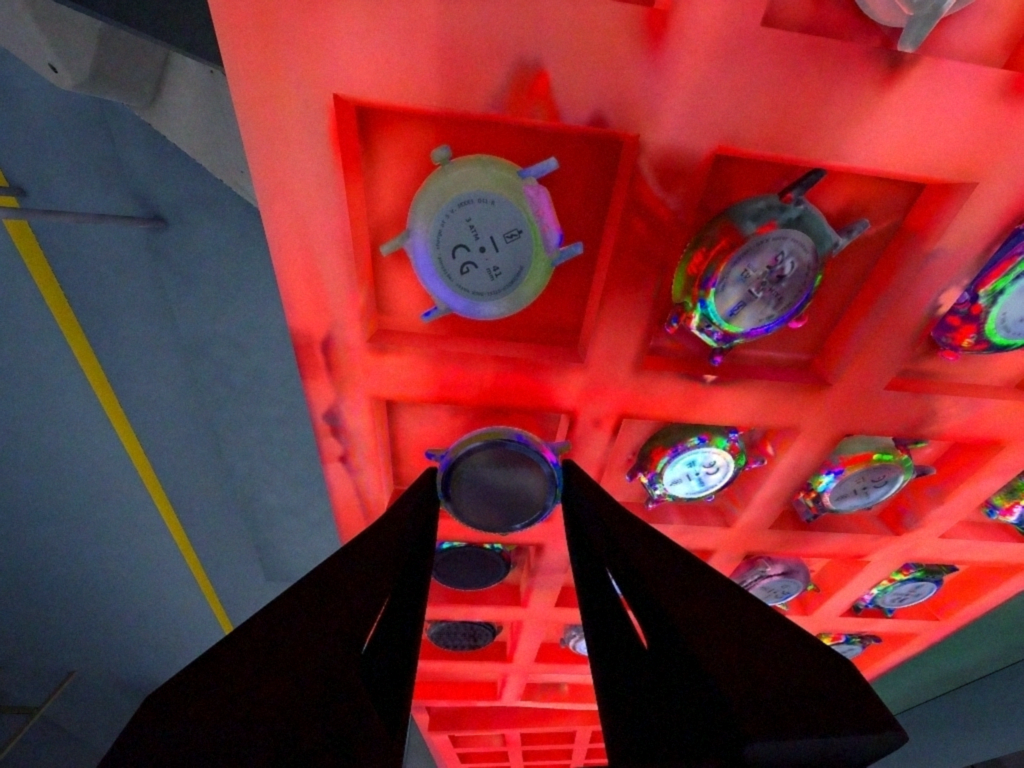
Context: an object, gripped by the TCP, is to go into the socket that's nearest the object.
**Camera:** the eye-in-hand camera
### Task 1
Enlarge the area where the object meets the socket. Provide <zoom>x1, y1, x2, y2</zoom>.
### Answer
<zoom>320, 200, 850, 730</zoom>
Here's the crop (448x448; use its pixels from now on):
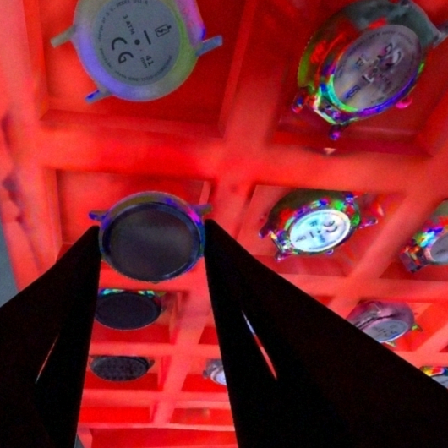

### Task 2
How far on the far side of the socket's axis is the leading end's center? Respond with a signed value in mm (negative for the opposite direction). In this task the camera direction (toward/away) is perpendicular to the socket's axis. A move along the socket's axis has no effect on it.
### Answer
-5.1

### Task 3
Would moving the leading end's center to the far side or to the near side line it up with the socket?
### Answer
far side

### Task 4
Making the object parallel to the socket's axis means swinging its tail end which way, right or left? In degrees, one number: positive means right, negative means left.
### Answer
0.6

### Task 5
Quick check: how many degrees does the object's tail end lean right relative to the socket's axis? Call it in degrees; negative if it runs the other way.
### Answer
-0.6

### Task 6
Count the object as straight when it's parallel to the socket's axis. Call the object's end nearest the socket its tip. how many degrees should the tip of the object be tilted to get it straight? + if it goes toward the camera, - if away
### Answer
+8.1°
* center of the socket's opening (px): x=126, y=225
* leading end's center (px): x=152, y=227
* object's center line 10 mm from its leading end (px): x=152, y=243
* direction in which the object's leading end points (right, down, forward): [-0.02, -0.38, 0.92]
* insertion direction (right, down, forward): [-0.02, -0.51, 0.86]
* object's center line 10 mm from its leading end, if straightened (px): x=152, y=246
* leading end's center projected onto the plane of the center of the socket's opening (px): x=152, y=218
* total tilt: 8.1 degrees
